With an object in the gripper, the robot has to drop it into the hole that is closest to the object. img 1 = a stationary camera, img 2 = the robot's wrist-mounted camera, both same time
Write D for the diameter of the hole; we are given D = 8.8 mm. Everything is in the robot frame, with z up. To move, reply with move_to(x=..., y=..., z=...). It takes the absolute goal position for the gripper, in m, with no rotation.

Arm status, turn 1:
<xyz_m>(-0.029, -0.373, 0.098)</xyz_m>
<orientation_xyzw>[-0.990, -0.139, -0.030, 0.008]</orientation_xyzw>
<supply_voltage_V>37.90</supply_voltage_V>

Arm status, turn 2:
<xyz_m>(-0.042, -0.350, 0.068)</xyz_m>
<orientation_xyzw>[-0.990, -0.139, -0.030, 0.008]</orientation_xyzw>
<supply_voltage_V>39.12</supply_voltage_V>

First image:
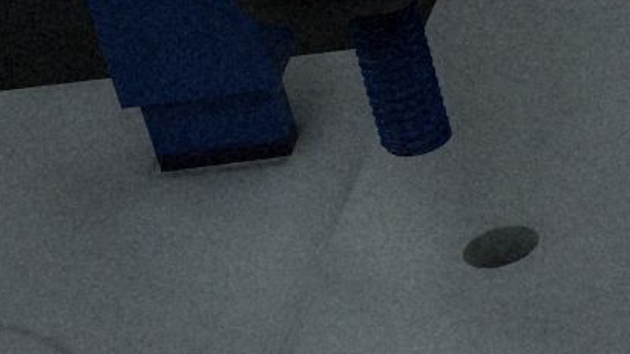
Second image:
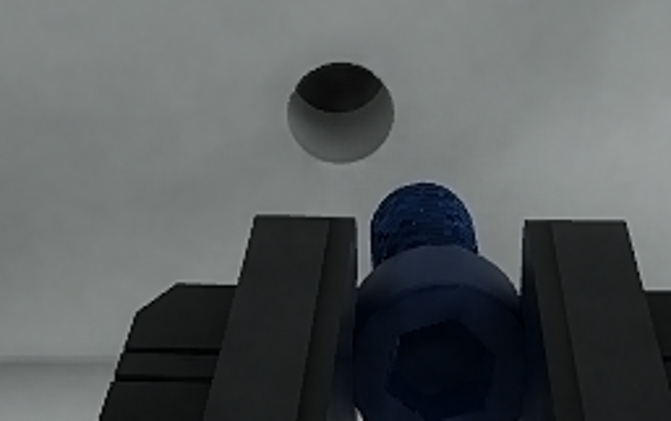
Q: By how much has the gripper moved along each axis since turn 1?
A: (-0.013, 0.023, -0.030)

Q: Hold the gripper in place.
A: move_to(x=-0.042, y=-0.350, z=0.068)

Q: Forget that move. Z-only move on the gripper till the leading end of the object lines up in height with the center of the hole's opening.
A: move_to(x=-0.042, y=-0.350, z=0.049)
